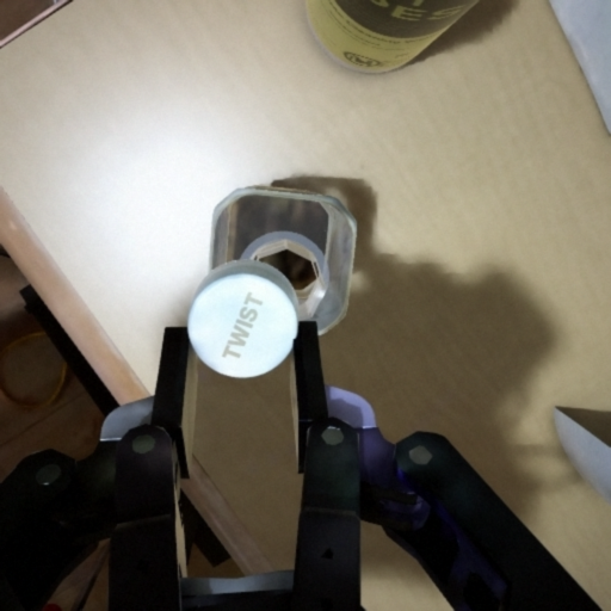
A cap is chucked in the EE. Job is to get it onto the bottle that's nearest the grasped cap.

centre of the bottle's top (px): (284, 286)
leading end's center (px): (245, 311)
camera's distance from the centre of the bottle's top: 19.1 cm
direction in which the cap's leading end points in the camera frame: [-0.05, -0.20, 0.98]

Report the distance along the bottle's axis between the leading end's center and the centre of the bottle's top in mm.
Can't tell exactly from nearly end-on: roughly 0 to 14 mm. A look from the side would settle it.
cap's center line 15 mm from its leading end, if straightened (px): (243, 322)
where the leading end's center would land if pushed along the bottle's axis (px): (246, 304)

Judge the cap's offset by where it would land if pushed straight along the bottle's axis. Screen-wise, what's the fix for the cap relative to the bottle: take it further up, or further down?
Take it further up on the screen.

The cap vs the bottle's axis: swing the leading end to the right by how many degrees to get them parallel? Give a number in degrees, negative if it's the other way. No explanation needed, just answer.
0
